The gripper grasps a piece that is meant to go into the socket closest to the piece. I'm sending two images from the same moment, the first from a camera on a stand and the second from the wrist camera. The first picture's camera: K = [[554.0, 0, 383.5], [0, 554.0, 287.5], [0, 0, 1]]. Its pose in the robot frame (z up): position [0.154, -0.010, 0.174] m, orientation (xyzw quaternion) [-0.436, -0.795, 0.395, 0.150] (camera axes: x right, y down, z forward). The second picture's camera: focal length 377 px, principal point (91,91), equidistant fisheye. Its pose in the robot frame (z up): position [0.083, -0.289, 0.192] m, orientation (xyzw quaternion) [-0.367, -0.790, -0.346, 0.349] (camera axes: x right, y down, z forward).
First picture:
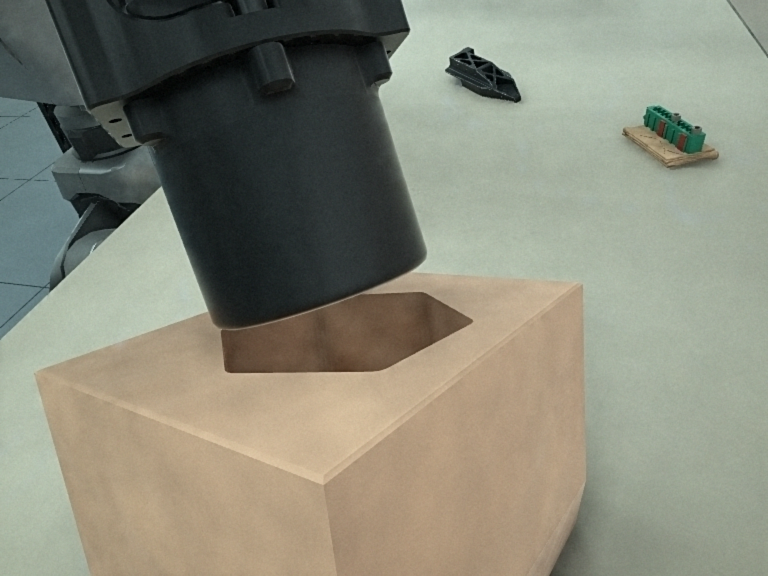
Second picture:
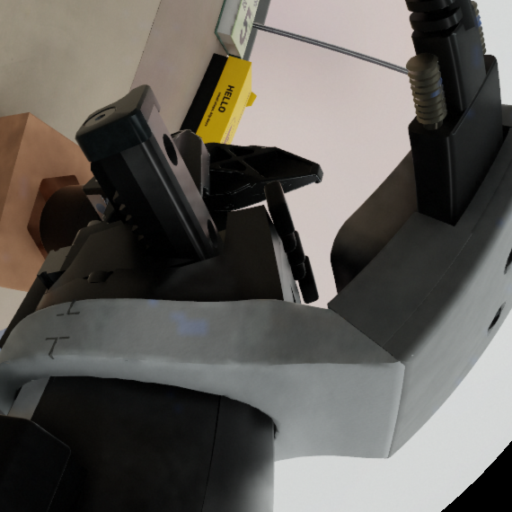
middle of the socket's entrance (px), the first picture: (340,325)
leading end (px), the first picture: (324,293)
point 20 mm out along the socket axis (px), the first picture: (329,240)
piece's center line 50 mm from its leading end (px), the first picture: (248,70)
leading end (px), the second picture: (72,225)
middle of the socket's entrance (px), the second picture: (62,219)
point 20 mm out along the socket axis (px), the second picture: (88,221)
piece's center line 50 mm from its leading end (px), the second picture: (134,229)
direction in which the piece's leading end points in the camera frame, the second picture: [-0.65, 0.23, 0.72]
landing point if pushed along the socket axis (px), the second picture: (61,224)
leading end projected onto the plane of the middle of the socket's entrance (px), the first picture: (329,330)
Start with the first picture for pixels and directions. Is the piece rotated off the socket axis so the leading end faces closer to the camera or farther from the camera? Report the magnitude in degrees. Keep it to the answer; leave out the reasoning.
closer, 8°
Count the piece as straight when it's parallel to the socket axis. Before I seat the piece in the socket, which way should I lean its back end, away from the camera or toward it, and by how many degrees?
Toward the camera, by 8 degrees.
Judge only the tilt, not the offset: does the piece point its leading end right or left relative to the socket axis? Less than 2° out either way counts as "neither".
right
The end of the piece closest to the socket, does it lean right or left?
It leans right.
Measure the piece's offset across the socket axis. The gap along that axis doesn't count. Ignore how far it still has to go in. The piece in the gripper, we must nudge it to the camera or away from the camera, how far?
Away from the camera, 2.4 mm.
